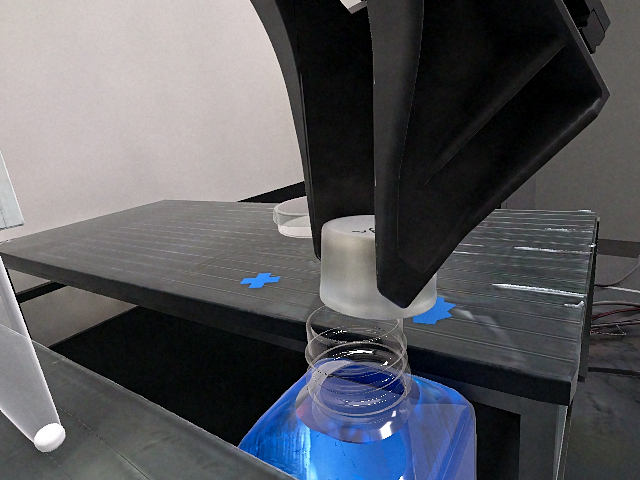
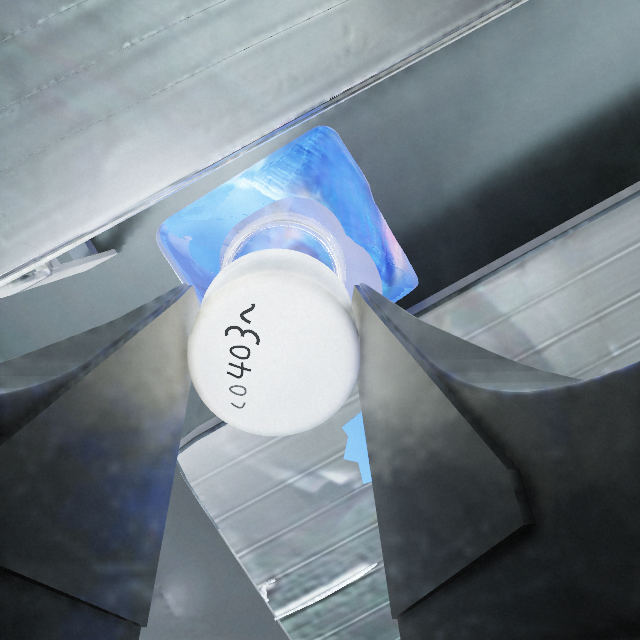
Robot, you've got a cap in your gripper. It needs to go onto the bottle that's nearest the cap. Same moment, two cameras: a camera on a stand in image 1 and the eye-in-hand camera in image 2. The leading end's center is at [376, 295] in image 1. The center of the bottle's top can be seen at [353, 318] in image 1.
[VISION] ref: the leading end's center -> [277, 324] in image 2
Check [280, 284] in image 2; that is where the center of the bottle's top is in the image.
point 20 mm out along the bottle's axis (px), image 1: [348, 264]
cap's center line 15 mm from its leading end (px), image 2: [276, 344]
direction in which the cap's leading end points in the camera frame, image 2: [-0.05, -0.30, 0.95]
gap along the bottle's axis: 6.0 mm
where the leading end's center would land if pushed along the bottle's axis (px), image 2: [278, 319]
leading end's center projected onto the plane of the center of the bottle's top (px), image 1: [378, 310]

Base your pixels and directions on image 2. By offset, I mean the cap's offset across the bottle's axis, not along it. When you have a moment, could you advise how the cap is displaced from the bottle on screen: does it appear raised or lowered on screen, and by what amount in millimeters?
Lowered, 9.9 mm

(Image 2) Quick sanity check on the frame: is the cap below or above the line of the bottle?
Below

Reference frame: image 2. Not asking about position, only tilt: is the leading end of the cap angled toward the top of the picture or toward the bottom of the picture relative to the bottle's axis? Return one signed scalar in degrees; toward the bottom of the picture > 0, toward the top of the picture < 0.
-6

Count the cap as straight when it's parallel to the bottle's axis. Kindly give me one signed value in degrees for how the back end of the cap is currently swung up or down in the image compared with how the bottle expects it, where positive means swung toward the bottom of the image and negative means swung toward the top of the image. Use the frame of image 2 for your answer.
+6°
